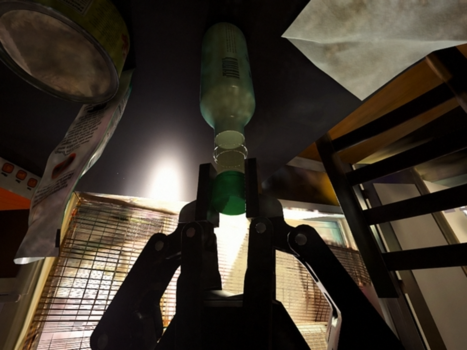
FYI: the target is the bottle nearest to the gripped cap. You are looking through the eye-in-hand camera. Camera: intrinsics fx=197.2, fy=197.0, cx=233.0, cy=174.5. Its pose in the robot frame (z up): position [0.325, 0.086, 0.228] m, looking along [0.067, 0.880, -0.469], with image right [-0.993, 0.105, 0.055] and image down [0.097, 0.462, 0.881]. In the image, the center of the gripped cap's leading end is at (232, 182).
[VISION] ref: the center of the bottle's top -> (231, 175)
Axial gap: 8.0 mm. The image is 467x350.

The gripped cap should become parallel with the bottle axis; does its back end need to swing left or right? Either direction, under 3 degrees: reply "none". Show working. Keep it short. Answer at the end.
Leading end at (232, 182)
10 mm back along its center line: (231, 195)
If it were straight, that would be at (233, 196)
The difference has a component of 1.6 px left
At about 1.54 px/mm, that's 1.6 / 1.54 = 1.0 mm
Its back end leans asin(1.0 / 10) = 6° that way, so its leading end points right
Final answer: Right
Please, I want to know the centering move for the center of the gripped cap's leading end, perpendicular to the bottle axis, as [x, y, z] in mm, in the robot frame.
[0.8, 3.7, 0.0]
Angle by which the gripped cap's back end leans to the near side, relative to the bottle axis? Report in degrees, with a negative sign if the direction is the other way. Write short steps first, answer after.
If it were straight, the gripped cap would be seen about 64° from end-on
It's seen about 51° from end-on
Its back end leans 64 - 51 = 13° to the near side, so its leading end points to the far side
Final answer: 13
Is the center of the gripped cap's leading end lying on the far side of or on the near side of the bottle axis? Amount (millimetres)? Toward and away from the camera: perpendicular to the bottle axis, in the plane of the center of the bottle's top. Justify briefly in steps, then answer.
Leading end at (232, 182), bottle at (231, 175)
Gap along the axis ≈ 8.0 mm
Pushed straight on, it lands at (232, 172)
Its miss has a component of 2.5 px to the near side
Scale that way ≈ 0.67 px/mm
Offset = 2.5 / 0.67 = 3.7 mm
Final answer: 3.7 mm to the near side
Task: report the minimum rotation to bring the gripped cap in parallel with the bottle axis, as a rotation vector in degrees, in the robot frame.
[-13, -5, 0]
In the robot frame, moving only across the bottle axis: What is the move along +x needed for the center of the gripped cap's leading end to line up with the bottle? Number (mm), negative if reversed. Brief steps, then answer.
Move right ≈ -0.5 mm, along [-1.00, 0.08, 0.00]
Move to the far side ≈ 3.8 mm, along [0.08, 1.00, 0.00]
x: -0.5 × -1.0 + 3.8 × 0.08 = 0.8 mm
Final answer: 0.8
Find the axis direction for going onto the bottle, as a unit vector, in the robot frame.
[0.00, 0.00, -1.00]
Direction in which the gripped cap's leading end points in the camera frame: [0.05, -0.75, 0.65]
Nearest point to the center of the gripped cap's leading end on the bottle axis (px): (232, 185)
